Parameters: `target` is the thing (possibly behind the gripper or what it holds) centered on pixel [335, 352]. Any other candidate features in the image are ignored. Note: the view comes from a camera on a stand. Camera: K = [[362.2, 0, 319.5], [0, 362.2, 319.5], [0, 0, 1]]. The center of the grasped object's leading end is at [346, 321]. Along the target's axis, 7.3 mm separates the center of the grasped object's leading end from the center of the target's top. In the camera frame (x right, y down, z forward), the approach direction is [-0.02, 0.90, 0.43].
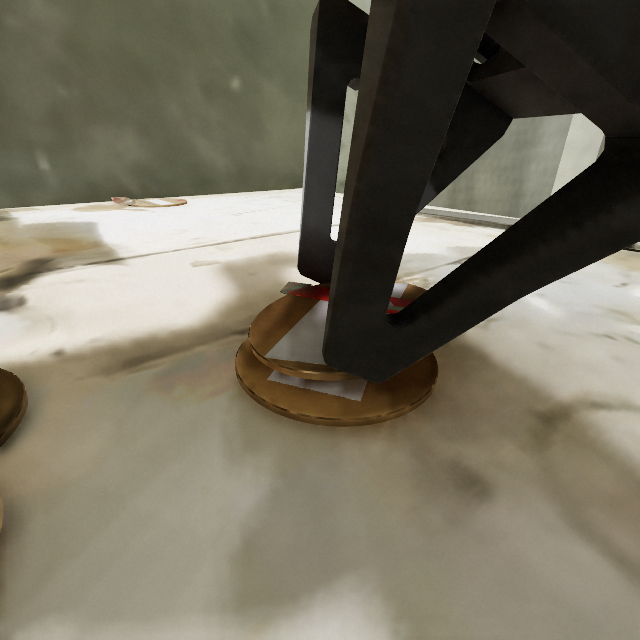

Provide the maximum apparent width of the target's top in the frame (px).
204 px
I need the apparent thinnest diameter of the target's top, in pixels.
107 px
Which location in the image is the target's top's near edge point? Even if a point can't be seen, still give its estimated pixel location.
[330, 419]
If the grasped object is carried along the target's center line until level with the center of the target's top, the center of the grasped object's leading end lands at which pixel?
[345, 343]
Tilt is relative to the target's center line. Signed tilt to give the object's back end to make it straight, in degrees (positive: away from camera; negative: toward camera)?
+2°
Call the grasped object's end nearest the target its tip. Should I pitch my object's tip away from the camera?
No.
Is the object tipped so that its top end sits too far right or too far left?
left
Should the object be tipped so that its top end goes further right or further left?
right
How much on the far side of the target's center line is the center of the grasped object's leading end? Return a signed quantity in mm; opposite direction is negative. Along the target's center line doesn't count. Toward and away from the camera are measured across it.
5.3
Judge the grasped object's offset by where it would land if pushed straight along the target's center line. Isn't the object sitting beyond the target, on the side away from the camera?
Yes
